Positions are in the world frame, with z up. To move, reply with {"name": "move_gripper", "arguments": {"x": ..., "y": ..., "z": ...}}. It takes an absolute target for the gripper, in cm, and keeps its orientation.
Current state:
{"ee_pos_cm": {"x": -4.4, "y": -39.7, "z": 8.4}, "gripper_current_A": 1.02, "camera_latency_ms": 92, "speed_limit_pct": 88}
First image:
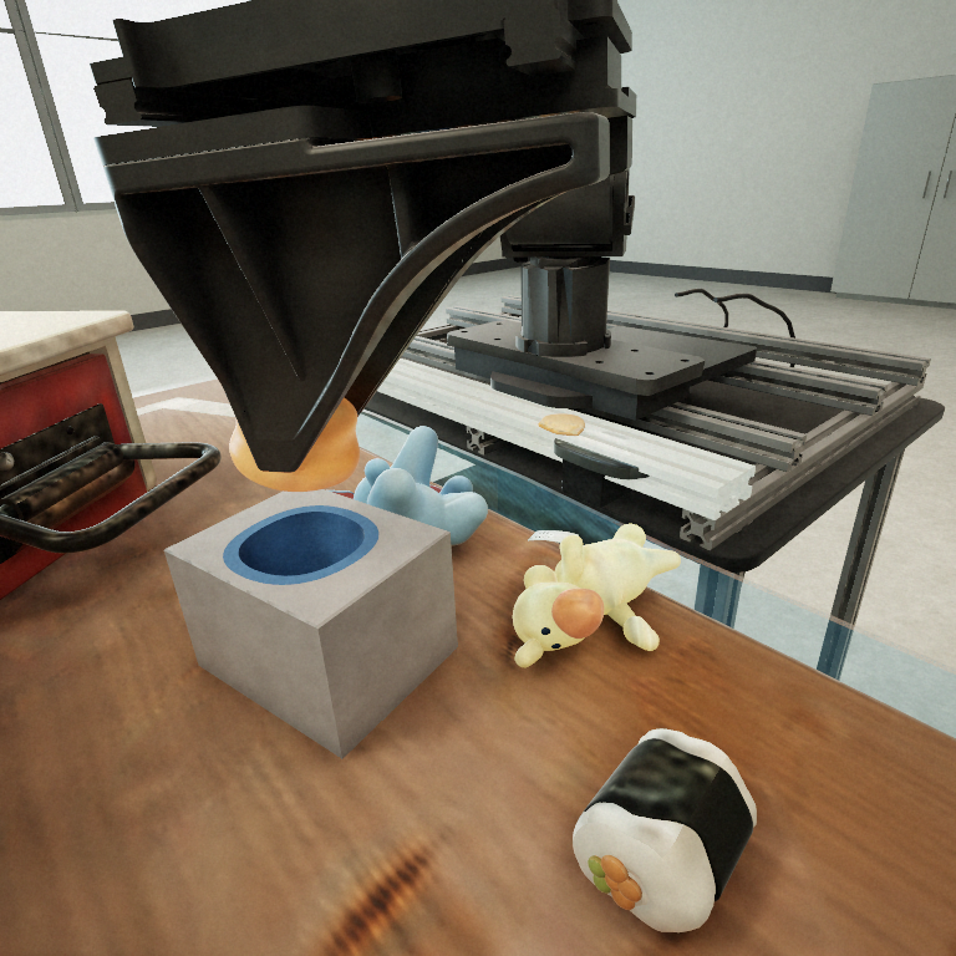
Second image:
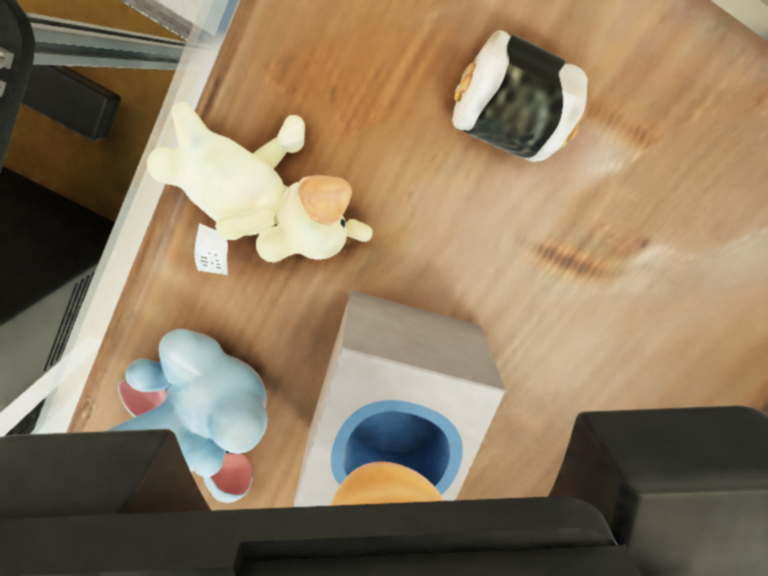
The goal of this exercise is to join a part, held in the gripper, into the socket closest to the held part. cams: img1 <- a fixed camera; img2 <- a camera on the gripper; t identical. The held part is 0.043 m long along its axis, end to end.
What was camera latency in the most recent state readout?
92 ms

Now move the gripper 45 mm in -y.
{"name": "move_gripper", "arguments": {"x": -4.4, "y": -44.2, "z": 8.4}}

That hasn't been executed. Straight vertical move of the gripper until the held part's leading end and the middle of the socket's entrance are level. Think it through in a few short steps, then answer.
Now at {"x": -4.4, "y": -39.7, "z": 8.4}
Move by {"x": 0.0, "y": 0.0, "z": -2.7}
x: -4.4 + 0.0 = -4.4
y: -39.7 + 0.0 = -39.7
z: 8.4 - 2.7 = 5.7
=> {"name": "move_gripper", "arguments": {"x": -4.4, "y": -39.7, "z": 5.7}}
